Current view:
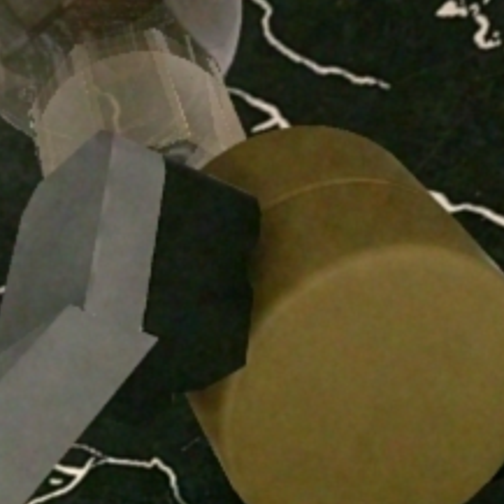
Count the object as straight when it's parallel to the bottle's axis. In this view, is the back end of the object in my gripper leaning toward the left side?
No

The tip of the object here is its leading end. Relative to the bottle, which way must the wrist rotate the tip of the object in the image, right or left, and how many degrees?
Right, 7 degrees

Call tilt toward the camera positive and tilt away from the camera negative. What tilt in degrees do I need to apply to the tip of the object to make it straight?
+7°

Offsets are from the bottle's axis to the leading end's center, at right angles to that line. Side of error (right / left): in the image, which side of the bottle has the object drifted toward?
Right
